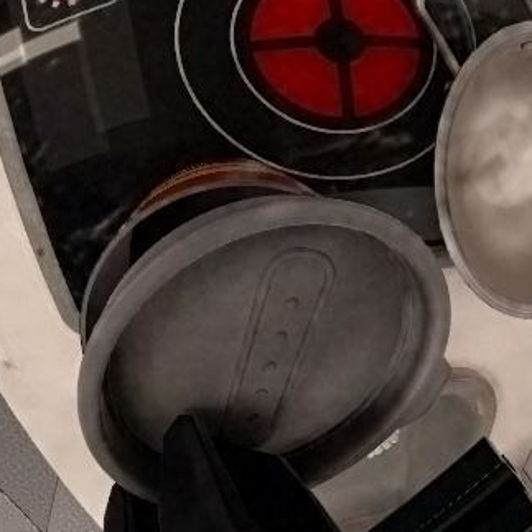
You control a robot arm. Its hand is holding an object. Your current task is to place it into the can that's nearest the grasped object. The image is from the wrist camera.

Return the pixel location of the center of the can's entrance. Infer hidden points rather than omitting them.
(241, 344)

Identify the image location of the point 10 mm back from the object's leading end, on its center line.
(287, 399)

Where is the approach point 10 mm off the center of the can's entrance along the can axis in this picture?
(246, 373)

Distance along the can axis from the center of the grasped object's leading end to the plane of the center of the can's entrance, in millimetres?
8.9 mm

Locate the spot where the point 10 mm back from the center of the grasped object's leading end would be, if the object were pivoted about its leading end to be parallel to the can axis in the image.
(275, 396)

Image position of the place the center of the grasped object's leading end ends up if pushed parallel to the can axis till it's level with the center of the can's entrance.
(260, 337)

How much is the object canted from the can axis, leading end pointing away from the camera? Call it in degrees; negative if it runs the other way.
-8

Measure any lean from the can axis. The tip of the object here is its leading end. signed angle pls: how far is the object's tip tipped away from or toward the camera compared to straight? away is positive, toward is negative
-8°

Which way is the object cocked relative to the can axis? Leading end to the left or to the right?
Left

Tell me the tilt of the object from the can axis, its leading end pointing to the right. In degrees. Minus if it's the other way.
-10

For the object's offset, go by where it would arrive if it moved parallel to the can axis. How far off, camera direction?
0.8 mm too close to the camera.

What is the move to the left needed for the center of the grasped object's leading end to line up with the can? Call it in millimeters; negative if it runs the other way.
4.0

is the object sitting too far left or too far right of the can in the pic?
too far right
